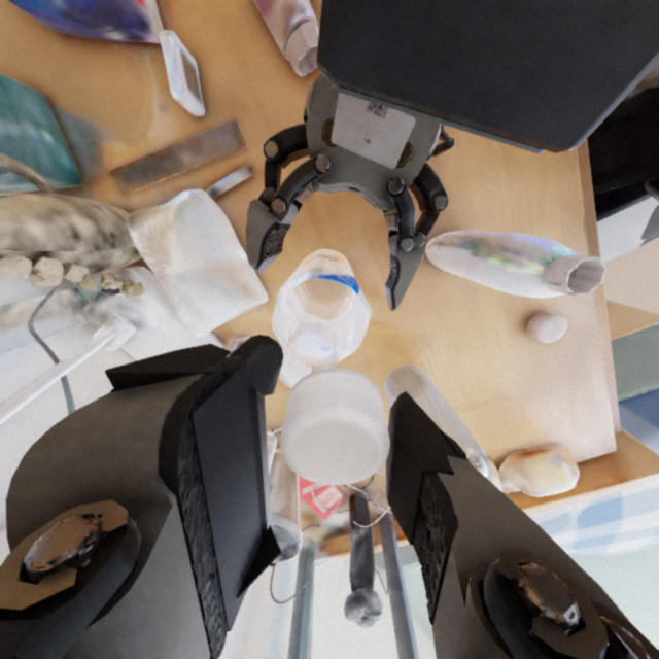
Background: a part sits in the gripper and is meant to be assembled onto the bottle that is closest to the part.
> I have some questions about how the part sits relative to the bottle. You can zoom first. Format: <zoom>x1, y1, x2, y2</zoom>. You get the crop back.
<zoom>210, 260, 430, 480</zoom>
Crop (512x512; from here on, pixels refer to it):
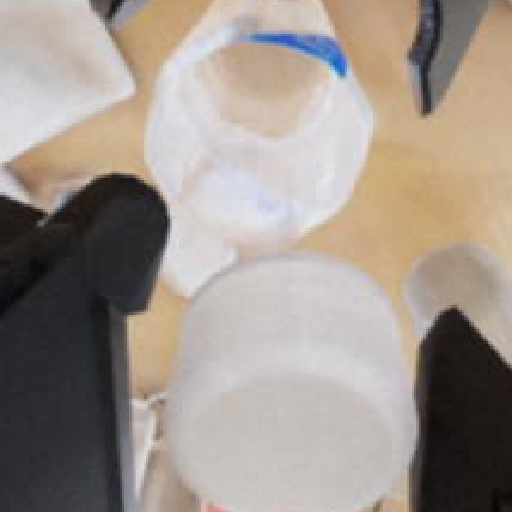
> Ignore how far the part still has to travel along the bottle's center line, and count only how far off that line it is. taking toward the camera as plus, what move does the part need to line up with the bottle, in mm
-0.8 mm
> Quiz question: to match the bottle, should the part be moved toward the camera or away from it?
Away from it
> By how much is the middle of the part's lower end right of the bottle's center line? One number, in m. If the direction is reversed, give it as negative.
+0.0097
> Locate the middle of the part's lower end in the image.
(289, 338)
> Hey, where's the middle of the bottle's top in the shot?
(236, 221)
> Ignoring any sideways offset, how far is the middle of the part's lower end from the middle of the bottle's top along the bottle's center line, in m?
0.0345 m
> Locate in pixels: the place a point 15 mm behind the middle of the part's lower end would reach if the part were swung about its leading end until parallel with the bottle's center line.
(291, 425)
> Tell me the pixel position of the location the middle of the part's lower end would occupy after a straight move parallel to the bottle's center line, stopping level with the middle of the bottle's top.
(287, 220)
